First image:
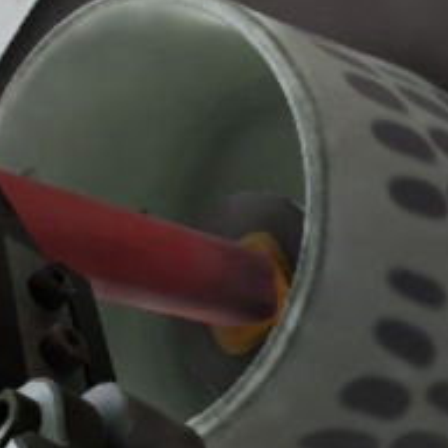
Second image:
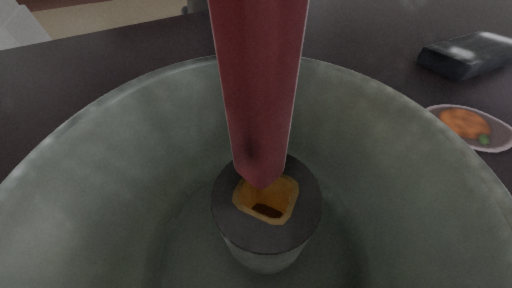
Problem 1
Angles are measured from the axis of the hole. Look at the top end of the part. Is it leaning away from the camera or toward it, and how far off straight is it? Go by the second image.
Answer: Away from the camera, 3 degrees
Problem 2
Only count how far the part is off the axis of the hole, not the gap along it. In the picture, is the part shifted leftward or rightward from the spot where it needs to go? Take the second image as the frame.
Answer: It's shifted leftward.
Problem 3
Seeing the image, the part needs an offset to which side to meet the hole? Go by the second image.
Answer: The right
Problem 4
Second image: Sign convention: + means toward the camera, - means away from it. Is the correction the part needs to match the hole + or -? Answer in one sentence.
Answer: The correction is +.
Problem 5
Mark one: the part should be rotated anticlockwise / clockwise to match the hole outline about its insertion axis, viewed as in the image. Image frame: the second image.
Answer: anticlockwise
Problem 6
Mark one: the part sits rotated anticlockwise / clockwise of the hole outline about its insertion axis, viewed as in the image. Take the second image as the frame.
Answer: clockwise
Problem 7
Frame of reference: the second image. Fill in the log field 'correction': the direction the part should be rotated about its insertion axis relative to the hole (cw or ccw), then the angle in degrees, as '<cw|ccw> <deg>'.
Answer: ccw 20
